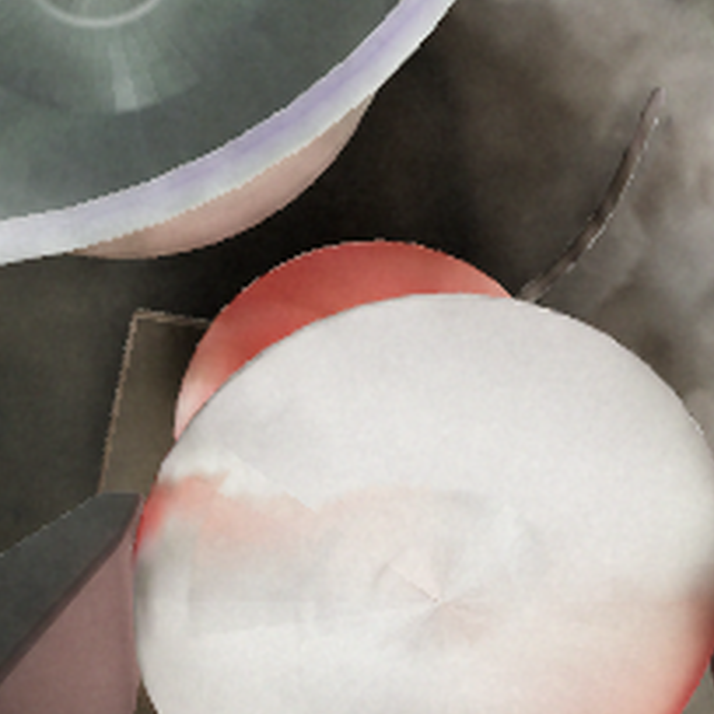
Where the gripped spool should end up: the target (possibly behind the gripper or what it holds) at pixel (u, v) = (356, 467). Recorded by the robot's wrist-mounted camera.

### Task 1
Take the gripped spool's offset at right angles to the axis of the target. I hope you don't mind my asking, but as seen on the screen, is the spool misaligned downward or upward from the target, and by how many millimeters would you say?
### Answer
Upward, 6.7 mm
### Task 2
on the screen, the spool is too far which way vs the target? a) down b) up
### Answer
b
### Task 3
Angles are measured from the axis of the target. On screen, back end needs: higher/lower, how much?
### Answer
Higher, 5°
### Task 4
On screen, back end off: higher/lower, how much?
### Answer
Lower, 5°
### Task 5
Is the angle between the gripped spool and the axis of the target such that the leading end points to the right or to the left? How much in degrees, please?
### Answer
right, 1 deg
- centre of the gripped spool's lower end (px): (369, 431)
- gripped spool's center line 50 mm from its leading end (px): (411, 548)
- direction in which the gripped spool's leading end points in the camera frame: [-0.06, -0.26, 0.96]
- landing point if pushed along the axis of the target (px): (364, 423)
